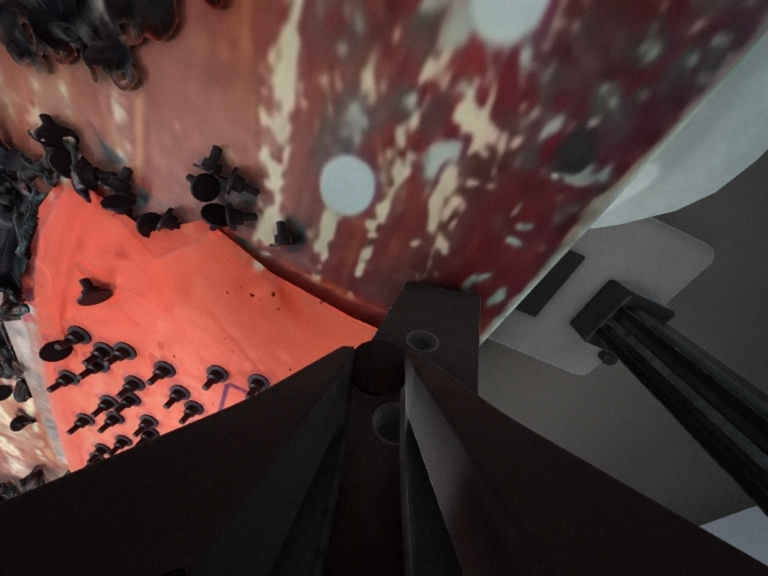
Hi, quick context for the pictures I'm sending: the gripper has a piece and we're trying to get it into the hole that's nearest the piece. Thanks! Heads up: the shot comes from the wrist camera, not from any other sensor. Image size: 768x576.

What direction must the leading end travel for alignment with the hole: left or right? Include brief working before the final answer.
Leading end at (376, 393), hole at (395, 421)
Gap along the axis ≈ 8.3 mm
Pushed straight in, it lands at (374, 415)
Its miss has a component of 21.5 px left
Scale that way ≈ 3.73 px/mm
Offset = 21.5 / 3.73 = 5.8 mm
So: Right
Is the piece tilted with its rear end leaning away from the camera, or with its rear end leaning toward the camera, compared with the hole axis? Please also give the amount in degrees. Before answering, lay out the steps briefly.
Leading end at (376, 393)
10 mm back along its center line: (378, 371)
If it were straight, that would be at (378, 364)
The difference has a component of 6.3 px toward the camera
At about 3.1 px/mm, that's 6.3 / 3.1 = 2.0 mm
Its rear end leans asin(2.0 / 10) = 12° that way, so its leading end points away from the camera
So: Toward, 12°
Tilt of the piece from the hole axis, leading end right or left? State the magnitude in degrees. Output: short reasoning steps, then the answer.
Leading end at (376, 393)
10 mm back along its center line: (378, 371)
If it were straight, that would be at (378, 364)
The difference has a component of 0.8 px right
At about 4.23 px/mm, that's 0.8 / 4.23 = 0.2 mm
Its rear end leans asin(0.2 / 10) = 1° that way, so its leading end points left
So: Left, 1°
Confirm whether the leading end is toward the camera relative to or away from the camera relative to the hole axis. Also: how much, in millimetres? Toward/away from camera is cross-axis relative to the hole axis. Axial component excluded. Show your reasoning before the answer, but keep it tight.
Leading end at (376, 393), hole at (395, 421)
Gap along the axis ≈ 8.3 mm
Pushed straight in, it lands at (374, 415)
Its miss has a component of 4.0 px away from the camera
Scale that way ≈ 3.33 px/mm
Offset = 4.0 / 3.33 = 1.2 mm
So: Away, 1.2 mm
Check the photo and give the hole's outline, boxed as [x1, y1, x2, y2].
[374, 404, 416, 442]
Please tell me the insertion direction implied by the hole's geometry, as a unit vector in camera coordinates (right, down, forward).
[-0.07, 0.88, 0.47]
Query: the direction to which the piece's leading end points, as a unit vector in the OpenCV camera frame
[-0.07, 0.77, 0.64]
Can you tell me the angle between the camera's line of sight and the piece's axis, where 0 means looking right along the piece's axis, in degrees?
29°
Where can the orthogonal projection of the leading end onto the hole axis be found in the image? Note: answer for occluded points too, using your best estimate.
(398, 400)
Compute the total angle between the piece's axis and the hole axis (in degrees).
12°
